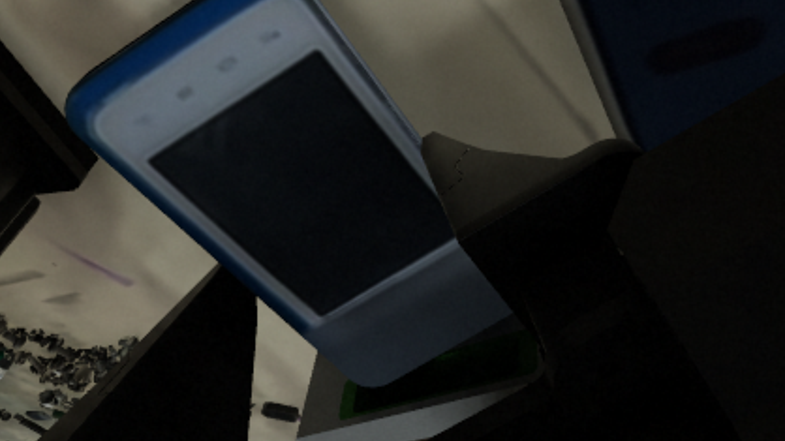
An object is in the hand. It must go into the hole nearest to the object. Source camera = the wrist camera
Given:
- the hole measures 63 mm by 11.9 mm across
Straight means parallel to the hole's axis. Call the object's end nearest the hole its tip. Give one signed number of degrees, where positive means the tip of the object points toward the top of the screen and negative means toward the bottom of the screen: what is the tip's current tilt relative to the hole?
-5
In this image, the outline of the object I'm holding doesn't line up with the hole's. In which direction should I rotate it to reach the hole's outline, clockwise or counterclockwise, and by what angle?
Clockwise, 18°.
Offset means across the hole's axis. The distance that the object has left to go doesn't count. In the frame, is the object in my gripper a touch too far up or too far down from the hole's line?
up
